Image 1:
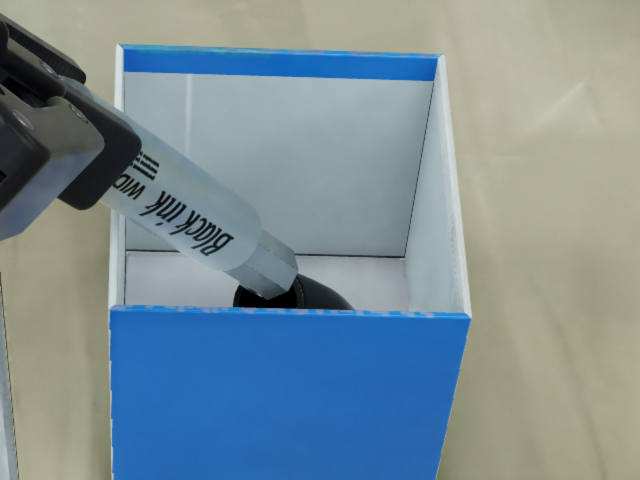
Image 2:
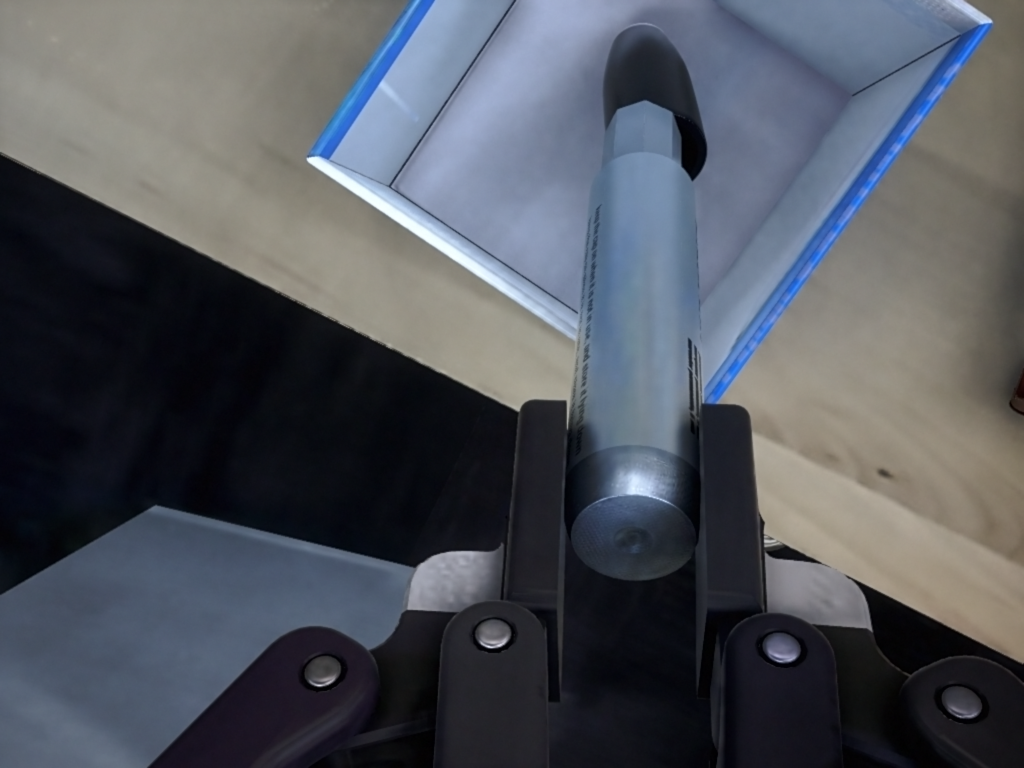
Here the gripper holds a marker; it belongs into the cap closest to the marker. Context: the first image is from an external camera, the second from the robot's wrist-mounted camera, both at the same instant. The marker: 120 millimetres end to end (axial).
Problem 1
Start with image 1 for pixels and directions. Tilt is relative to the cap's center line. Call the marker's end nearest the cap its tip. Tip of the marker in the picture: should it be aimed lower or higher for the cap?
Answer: higher

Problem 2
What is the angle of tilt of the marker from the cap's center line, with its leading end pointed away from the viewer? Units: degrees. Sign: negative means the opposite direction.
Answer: -3

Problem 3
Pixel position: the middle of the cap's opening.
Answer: (267, 304)

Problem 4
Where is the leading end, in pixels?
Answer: (272, 271)

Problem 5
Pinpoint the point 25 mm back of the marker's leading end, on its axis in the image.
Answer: (229, 242)

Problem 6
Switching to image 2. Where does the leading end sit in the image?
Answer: (642, 135)

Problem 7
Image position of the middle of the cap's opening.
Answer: (657, 156)

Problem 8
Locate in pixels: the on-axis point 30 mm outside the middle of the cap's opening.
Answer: (670, 237)

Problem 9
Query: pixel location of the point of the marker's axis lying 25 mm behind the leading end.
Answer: (640, 194)

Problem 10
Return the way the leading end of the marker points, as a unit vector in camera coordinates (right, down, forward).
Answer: [0.10, -0.64, 0.76]

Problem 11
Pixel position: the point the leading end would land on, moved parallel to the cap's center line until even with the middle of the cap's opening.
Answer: (641, 125)

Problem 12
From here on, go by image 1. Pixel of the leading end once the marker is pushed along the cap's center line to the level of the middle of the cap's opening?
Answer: (278, 273)

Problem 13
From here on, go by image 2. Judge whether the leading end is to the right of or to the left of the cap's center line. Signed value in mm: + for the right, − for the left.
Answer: -2.5

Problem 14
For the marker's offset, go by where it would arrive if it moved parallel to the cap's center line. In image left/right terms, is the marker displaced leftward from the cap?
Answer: Yes
